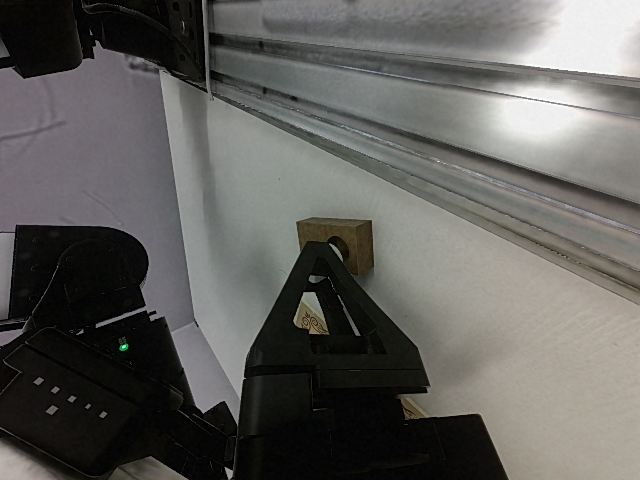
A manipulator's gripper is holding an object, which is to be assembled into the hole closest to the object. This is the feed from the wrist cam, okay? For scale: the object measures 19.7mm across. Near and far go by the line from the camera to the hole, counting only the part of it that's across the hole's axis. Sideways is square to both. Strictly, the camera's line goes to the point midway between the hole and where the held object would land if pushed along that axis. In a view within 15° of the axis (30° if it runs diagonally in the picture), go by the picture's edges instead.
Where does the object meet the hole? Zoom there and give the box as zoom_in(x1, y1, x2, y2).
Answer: zoom_in(270, 200, 370, 300)
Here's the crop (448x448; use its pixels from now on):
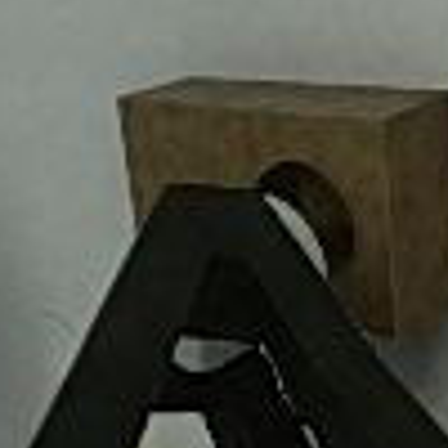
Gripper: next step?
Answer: Tilt the object's tail end 7° toward the viewer, pivoting on its leading end. Shift the object 3 mm toward the top of the picture and 5 mm away from the viewer. Then push it straight in.
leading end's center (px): (280, 255)
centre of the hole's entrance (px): (300, 224)
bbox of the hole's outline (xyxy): [252, 161, 353, 286]
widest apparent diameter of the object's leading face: 130 px
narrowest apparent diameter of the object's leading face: 76 px
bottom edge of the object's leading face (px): (310, 313)
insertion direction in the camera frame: [0.69, -0.27, 0.67]
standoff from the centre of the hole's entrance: 11 mm
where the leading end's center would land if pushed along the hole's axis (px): (326, 232)
